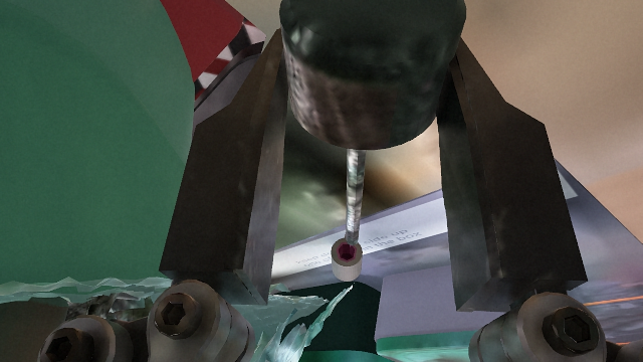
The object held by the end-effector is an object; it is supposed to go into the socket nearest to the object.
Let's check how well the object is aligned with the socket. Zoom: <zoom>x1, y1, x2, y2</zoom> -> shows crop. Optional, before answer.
<zoom>290, 180, 400, 290</zoom>
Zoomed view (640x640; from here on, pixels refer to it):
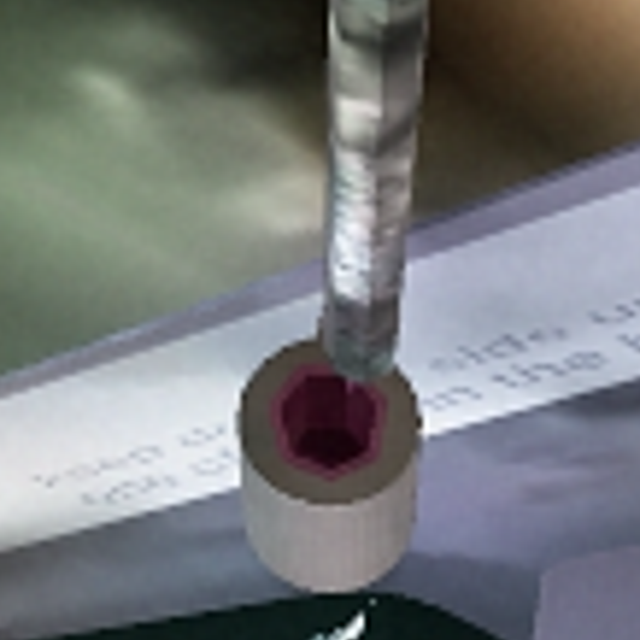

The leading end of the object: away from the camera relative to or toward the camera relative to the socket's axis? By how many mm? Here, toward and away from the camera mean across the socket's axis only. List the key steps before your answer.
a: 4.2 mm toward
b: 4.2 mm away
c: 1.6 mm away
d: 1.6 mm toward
Leading end at [360, 350], socket at [329, 419]
Gap along the axis ≈ 11.0 mm
Pushed straight in, it lands at [359, 403]
Its miss has a component of 17.1 px away from the camera
Scale that way ≈ 10.39 px/mm
Offset = 17.1 / 10.39 = 1.6 mm
Answer: c

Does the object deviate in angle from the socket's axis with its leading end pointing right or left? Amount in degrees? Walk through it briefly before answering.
Leading end at [360, 350]
30 mm back along its center line: [370, 174]
If it were straight, that would be at [365, 178]
The difference has a component of 4.8 px right
At about 13.37 px/mm, that's 4.8 / 13.37 = 0.4 mm
Its back end leans asin(0.4 / 30) = 1° that way, so its leading end points left
Answer: left, 1 deg

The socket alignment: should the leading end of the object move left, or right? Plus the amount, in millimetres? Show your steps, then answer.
Leading end at [360, 350], socket at [329, 419]
Gap along the axis ≈ 11.0 mm
Pushed straight in, it lands at [359, 403]
Its miss has a component of 30.1 px right
Scale that way ≈ 11.21 px/mm
Offset = 30.1 / 11.21 = 2.7 mm
Answer: left, 2.7 mm

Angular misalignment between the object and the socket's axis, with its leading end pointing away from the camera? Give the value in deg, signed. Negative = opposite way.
-1

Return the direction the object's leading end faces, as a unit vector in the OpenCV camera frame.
[0.04, 0.56, 0.83]

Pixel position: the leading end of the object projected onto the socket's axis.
[329, 367]
